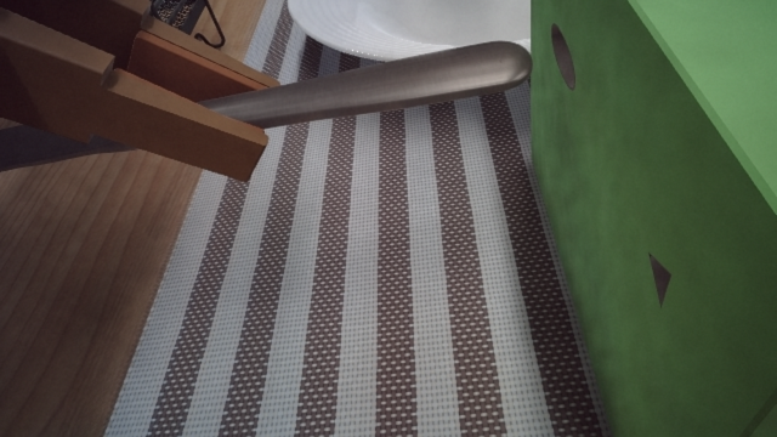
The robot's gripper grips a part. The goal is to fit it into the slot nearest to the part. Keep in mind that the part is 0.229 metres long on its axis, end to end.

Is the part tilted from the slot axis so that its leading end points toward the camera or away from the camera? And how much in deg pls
away, 1°
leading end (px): (531, 59)
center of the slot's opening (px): (562, 55)
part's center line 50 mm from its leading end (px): (327, 95)
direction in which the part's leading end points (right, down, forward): [0.98, -0.15, -0.12]
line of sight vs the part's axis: 80°
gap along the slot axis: 7 mm
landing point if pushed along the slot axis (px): (562, 53)
